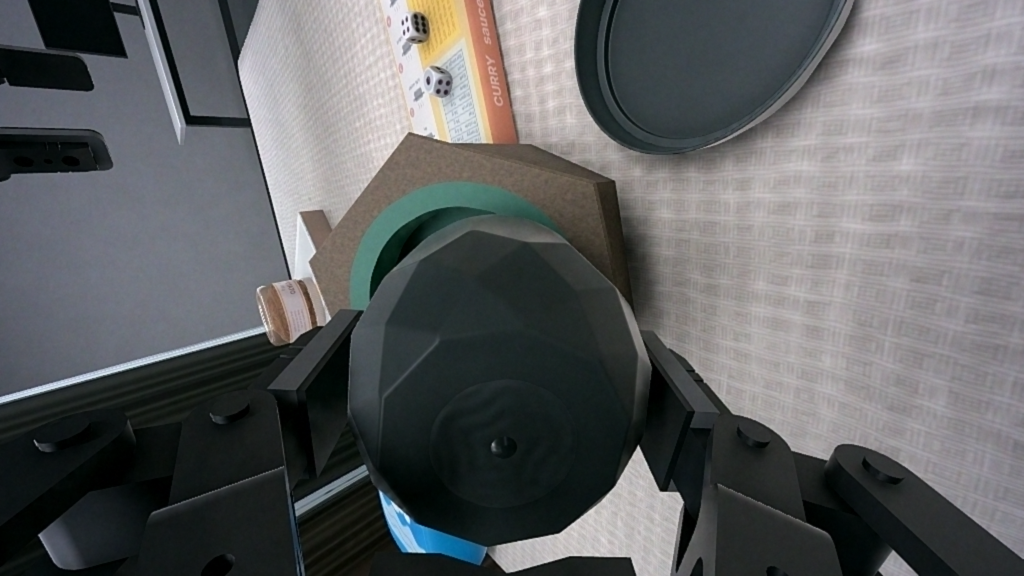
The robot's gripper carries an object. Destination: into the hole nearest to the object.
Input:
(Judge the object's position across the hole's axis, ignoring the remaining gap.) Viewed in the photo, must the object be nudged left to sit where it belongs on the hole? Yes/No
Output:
Yes

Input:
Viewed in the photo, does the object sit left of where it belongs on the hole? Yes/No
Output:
No

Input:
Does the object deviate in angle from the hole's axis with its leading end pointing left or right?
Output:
Left

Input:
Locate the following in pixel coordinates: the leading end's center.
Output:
(496, 321)

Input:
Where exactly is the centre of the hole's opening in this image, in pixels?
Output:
(463, 310)

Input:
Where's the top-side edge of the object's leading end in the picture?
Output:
(495, 214)

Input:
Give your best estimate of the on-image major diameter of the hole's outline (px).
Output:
204 px

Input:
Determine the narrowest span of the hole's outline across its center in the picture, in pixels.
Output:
185 px

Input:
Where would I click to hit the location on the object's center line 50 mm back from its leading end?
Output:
(501, 399)

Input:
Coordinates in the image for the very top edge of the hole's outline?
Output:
(459, 206)

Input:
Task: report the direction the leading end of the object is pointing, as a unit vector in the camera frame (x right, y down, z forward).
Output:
[-0.06, -0.25, 0.97]

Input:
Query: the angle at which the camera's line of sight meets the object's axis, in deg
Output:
20 degrees

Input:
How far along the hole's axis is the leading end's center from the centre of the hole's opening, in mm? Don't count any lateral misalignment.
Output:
11.0 mm

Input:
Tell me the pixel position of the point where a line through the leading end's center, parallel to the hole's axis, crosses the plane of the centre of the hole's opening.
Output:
(502, 312)

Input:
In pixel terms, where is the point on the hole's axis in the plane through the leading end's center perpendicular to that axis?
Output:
(454, 320)
